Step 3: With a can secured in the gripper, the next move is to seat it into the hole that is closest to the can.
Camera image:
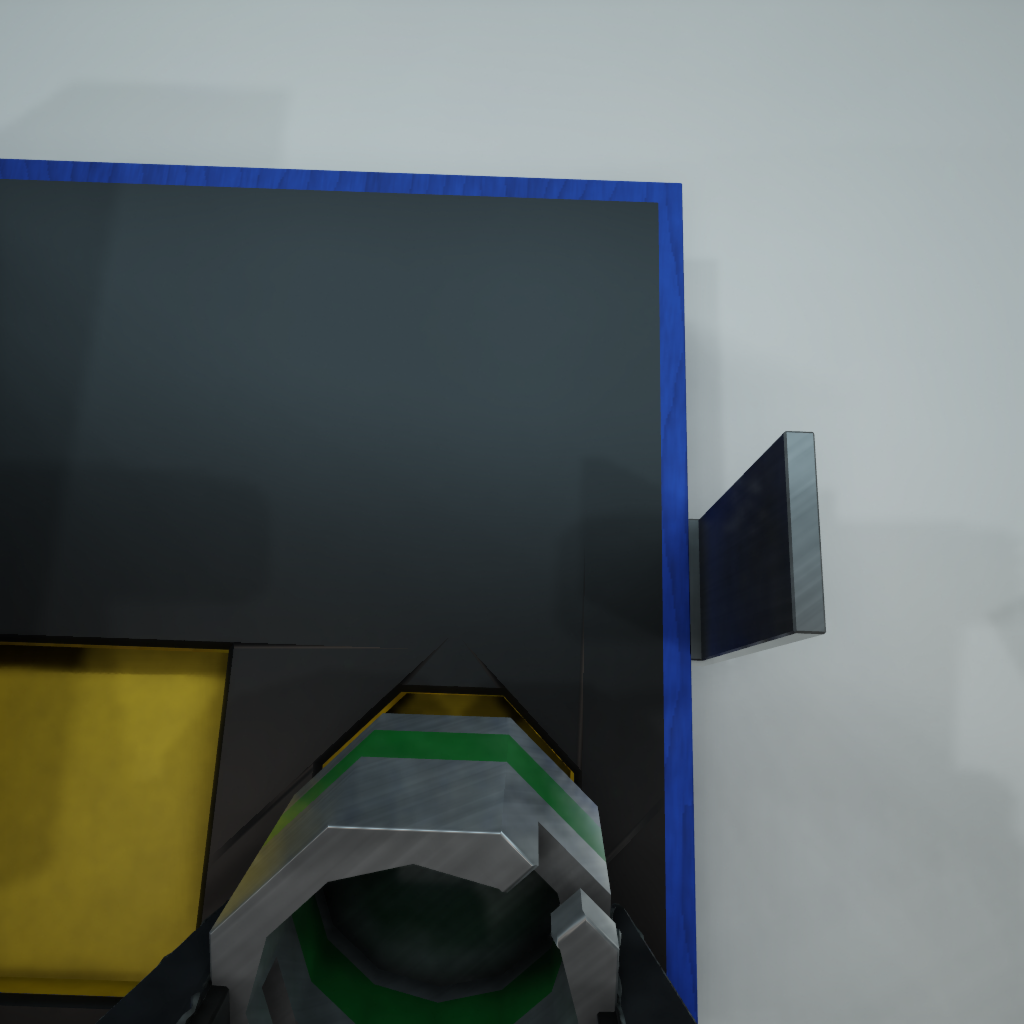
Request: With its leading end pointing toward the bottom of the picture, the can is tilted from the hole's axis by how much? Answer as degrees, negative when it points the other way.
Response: -22

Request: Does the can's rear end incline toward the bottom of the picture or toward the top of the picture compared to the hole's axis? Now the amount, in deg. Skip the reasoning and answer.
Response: 22° down

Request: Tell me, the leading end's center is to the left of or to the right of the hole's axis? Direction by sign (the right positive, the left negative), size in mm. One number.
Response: 2.0

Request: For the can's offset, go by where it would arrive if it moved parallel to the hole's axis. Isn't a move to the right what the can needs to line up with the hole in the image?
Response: No

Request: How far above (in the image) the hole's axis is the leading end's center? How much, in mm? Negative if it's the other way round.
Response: -1.3

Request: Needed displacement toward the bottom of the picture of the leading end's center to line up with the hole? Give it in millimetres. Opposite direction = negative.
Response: -1.3

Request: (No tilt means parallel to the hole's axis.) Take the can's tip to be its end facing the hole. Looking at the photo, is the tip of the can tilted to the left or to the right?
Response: To the right.

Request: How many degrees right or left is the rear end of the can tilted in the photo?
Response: 2° left.

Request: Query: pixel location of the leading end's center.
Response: [444, 858]

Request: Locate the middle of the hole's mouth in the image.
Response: [443, 826]

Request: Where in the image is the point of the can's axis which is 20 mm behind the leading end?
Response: [425, 955]

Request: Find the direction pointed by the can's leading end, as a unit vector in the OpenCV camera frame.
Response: [0.03, -0.13, 0.99]

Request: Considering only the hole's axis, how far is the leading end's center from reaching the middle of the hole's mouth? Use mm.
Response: Can't tell exactly when looking along the axis: roughly 20 to 36 mm. A side view would help.

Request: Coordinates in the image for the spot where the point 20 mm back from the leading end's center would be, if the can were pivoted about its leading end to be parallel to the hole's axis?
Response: [432, 887]

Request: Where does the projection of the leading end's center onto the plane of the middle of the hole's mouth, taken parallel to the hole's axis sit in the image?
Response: [455, 834]
